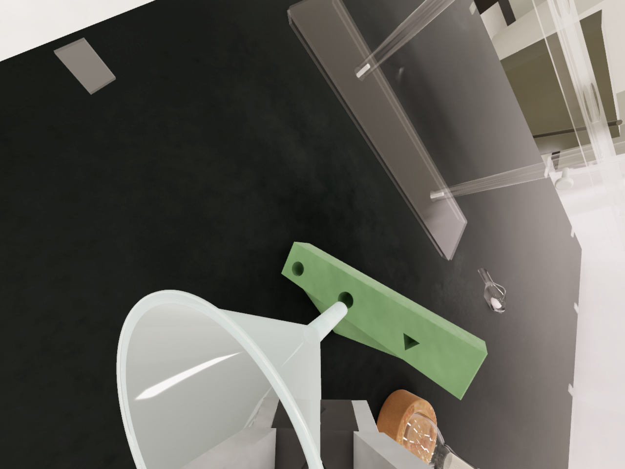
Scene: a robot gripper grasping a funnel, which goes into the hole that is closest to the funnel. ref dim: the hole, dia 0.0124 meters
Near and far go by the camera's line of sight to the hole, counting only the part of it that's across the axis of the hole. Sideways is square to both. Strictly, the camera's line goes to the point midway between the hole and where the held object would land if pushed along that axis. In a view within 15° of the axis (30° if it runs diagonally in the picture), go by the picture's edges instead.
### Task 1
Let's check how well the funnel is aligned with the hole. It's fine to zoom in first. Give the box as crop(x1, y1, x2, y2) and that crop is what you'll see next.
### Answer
crop(290, 270, 390, 370)
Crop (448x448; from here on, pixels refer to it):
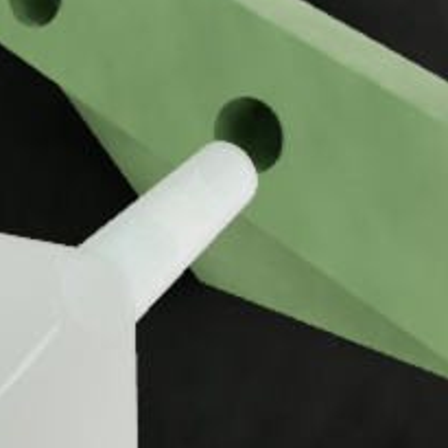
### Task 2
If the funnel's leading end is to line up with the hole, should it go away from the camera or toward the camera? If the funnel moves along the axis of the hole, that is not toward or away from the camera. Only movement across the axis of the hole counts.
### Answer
away
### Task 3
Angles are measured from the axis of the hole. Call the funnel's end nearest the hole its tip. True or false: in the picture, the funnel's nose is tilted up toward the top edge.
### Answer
True
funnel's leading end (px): (225,174)
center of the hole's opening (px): (247,135)
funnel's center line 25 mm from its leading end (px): (150,243)
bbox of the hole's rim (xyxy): [214, 96, 282, 174]
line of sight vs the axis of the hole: 26.5 degrees
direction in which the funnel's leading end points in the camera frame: [0.50, -0.09, 0.86]
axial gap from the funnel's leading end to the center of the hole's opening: 14.1 mm
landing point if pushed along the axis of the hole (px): (263,159)
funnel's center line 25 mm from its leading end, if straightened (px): (142,206)
